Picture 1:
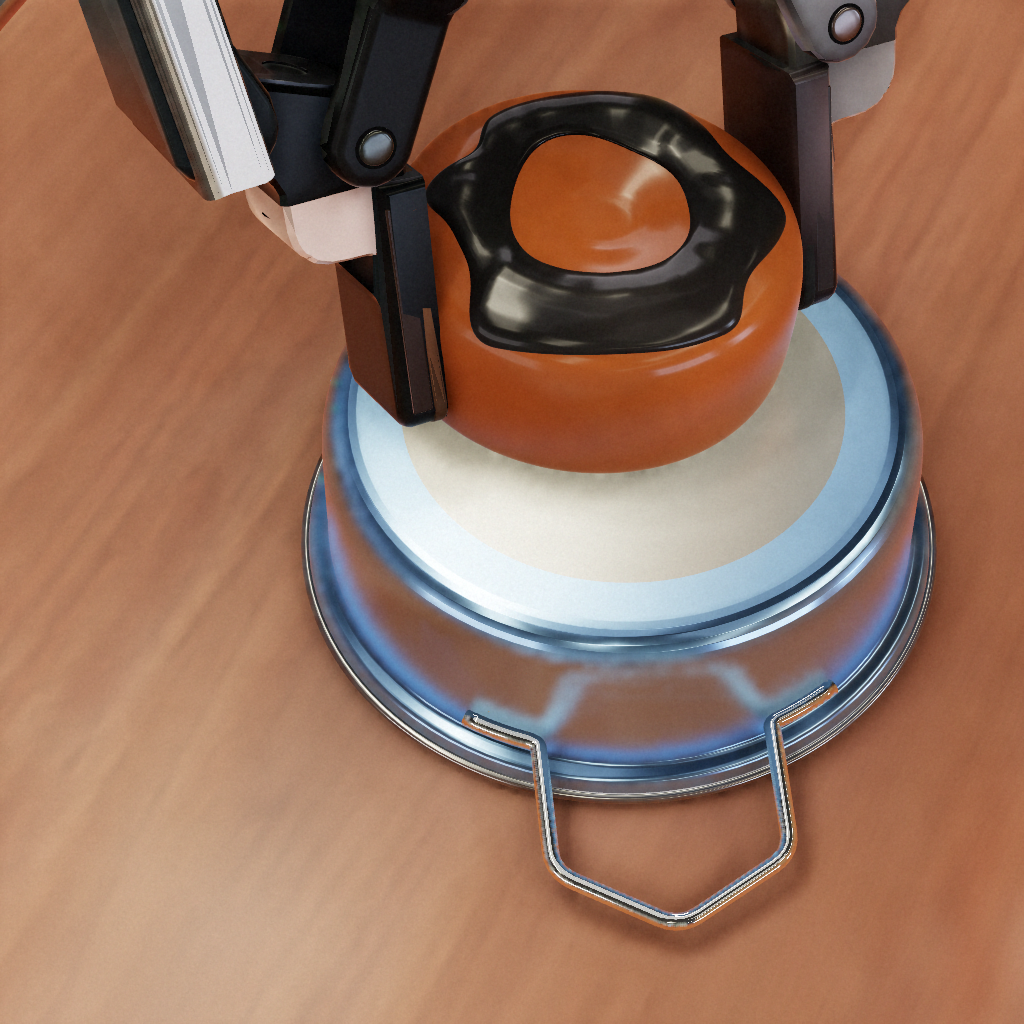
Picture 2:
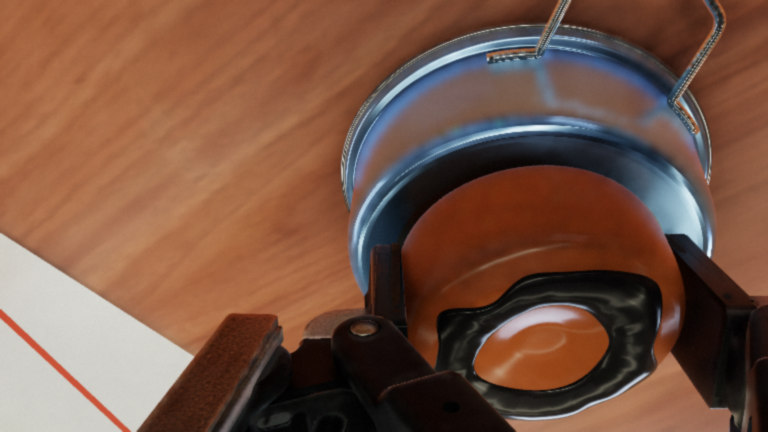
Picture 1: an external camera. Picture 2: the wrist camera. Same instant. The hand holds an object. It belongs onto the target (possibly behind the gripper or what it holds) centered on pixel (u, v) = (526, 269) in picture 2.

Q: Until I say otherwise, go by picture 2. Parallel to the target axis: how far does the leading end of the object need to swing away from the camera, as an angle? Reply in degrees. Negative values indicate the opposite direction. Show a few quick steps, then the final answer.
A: If it were straight, the object would be seen about 47° from end-on
It's seen about 47° from end-on
Its back end leans 47 - 47 = 0°
Answer: 0

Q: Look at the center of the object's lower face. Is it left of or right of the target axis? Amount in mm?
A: 0.1 mm left

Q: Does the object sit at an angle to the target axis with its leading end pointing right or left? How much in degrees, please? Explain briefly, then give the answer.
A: Leading end at (525, 261)
20 mm back along its center line: (540, 329)
If it were straight, that would be at (530, 330)
The difference has a component of 9.5 px right
At about 4.87 px/mm, that's 9.5 / 4.87 = 2.0 mm
Its back end leans asin(2.0 / 20) = 6° that way, so its leading end points left
Answer: 6 degrees left

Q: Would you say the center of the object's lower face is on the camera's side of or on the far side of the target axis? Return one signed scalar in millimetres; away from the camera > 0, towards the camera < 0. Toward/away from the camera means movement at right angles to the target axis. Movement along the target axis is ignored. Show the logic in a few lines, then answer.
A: Picture 2: leading end at (525, 261), target at (526, 269)
Picture 1: leading end at (583, 332), target at (622, 402)
Let g be the gap along the axis, d the offset away from picture 2's camera, and s the offset to the right in picture 2
s ≈ -0.1 mm
In picture 2 it looks -1.9 mm out along the axis: 0.74 g + 0.68 d = -1.9
In picture 1 it looks 10.1 mm out along the axis: 0.64 g - 0.61 d + 0.47 s = 10.1
Solving: g = 6.5 mm, d = -9.8 mm
Answer: -9.8
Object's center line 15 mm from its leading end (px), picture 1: (593, 258)
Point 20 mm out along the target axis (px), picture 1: (625, 312)
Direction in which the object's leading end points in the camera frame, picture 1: [-0.07, 0.65, 0.76]
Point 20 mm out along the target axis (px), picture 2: (531, 335)
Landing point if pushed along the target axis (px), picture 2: (523, 241)
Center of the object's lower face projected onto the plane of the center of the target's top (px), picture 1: (583, 360)

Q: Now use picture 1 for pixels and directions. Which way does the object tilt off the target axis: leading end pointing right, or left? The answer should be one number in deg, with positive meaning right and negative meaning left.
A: -4
